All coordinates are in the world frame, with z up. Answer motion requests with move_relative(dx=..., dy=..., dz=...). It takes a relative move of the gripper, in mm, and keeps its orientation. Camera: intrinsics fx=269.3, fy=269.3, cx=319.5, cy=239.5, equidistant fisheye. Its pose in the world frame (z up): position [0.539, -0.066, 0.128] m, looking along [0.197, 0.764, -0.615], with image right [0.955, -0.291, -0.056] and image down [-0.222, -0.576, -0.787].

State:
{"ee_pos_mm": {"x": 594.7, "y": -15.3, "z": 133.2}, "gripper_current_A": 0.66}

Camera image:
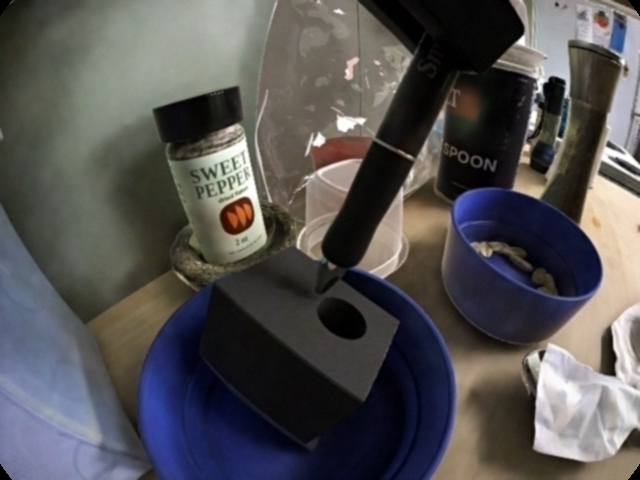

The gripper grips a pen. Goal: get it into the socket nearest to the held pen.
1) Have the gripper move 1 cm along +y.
move_relative(dx=0.0, dy=10.0, dz=0.0)
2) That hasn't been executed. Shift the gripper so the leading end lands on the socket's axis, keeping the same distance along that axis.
move_relative(dx=6.1, dy=-7.5, dz=-3.4)
